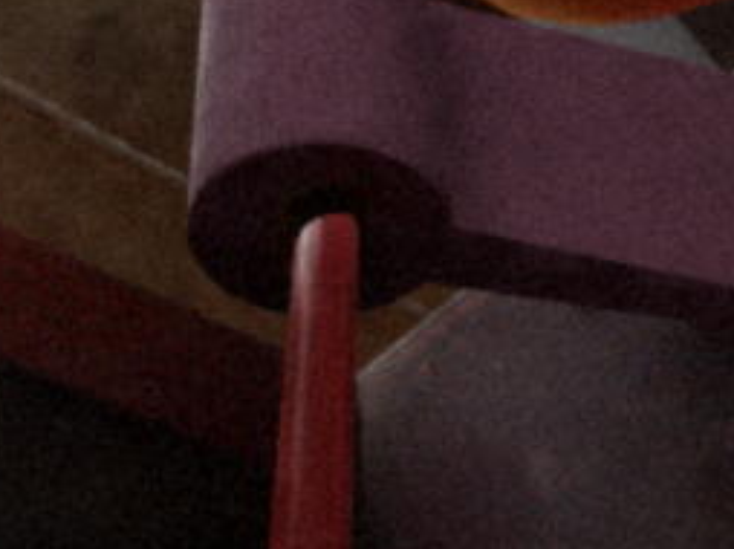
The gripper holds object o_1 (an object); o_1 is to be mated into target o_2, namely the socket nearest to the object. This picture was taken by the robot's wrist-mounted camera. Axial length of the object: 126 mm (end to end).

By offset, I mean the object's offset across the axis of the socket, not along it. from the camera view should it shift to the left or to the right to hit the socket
to the left
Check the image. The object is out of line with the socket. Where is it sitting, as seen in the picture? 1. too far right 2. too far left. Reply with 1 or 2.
1
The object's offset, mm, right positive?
0.7 mm
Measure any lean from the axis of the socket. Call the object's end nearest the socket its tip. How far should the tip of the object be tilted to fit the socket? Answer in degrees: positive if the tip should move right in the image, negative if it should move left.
-3.6°
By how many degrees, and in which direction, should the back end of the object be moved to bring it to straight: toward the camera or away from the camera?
7.1°, toward the camera
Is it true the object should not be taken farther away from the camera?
No
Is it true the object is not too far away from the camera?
Yes
